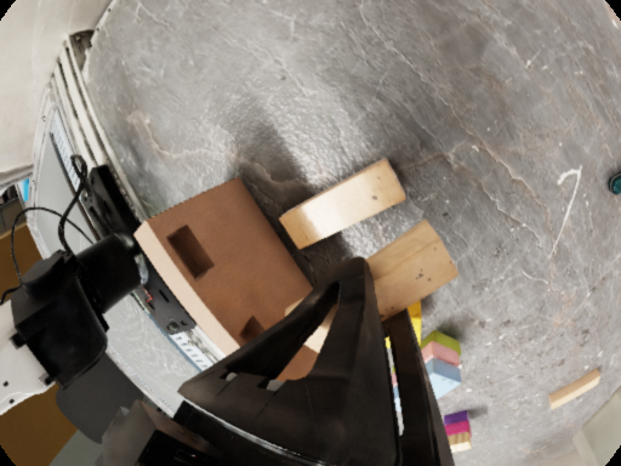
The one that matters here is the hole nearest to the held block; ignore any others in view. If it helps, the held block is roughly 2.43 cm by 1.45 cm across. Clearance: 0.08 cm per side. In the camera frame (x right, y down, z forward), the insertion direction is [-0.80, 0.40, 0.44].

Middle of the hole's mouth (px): (260, 341)
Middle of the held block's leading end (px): (302, 331)
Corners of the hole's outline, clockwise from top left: (252, 314), (279, 346), (268, 367), (238, 334)
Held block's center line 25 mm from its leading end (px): (344, 308)
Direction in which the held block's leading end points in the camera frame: [-0.77, 0.56, 0.32]
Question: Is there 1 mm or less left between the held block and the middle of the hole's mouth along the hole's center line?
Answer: No
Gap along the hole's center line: 2.75 cm
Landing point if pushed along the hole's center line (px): (262, 340)
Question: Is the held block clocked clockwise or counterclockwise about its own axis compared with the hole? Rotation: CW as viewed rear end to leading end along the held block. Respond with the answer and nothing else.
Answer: Counterclockwise
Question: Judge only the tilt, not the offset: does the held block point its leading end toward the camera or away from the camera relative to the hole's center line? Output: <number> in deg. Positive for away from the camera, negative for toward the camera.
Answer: -3.3
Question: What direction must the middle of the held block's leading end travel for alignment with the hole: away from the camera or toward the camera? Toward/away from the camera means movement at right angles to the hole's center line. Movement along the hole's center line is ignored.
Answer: Toward
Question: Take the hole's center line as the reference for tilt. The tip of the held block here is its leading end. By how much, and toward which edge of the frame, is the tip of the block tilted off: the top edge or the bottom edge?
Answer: 11.1° toward the bottom edge
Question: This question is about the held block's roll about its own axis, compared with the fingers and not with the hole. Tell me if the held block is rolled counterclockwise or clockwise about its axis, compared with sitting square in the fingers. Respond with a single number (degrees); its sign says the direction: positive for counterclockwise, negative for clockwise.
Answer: 7.5
